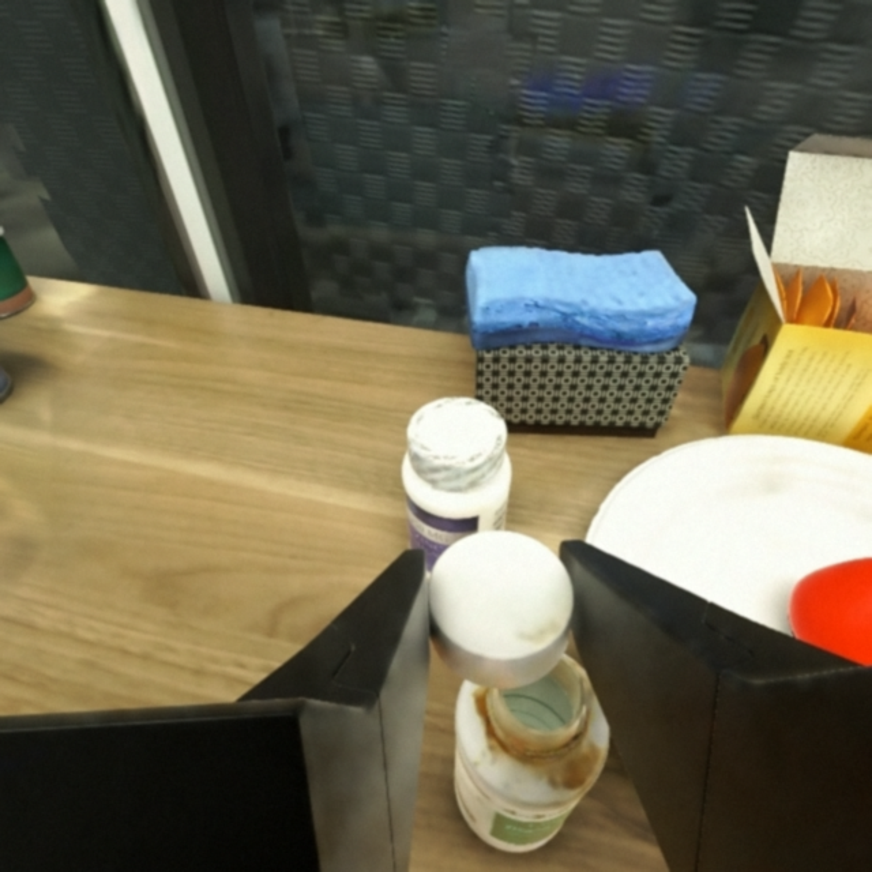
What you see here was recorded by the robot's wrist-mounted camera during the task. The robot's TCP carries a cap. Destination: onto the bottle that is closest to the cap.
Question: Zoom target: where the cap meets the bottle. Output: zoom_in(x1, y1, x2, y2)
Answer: zoom_in(330, 480, 630, 780)
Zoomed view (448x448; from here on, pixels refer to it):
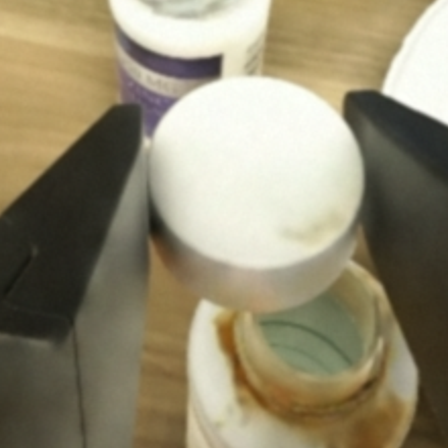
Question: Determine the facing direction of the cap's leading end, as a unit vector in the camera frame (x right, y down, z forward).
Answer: [0.05, 0.75, 0.67]
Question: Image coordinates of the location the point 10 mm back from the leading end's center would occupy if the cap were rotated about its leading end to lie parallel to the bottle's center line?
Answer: (256, 169)
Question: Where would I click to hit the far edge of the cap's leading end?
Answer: (274, 123)
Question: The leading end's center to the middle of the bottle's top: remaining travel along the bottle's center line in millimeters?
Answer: 41 mm
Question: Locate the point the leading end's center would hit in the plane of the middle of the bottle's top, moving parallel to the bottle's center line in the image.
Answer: (236, 322)
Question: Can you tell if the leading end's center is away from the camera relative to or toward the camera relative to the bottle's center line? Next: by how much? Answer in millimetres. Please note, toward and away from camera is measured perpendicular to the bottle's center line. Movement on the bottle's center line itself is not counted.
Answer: 6 mm toward
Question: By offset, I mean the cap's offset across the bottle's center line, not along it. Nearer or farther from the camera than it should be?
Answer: nearer
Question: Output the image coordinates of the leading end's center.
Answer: (251, 208)
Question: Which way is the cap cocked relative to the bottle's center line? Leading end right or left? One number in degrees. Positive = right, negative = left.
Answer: 2.5
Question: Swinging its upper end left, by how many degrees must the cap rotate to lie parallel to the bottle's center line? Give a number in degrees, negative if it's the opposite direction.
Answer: -2.5
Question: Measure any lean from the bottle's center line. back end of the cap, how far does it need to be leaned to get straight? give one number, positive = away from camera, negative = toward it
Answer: -3.0°
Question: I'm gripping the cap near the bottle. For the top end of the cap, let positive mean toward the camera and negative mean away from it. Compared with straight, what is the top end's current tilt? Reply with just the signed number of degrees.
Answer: -3.0
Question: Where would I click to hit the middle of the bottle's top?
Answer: (315, 311)
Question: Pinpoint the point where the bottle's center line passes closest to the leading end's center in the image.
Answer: (351, 194)
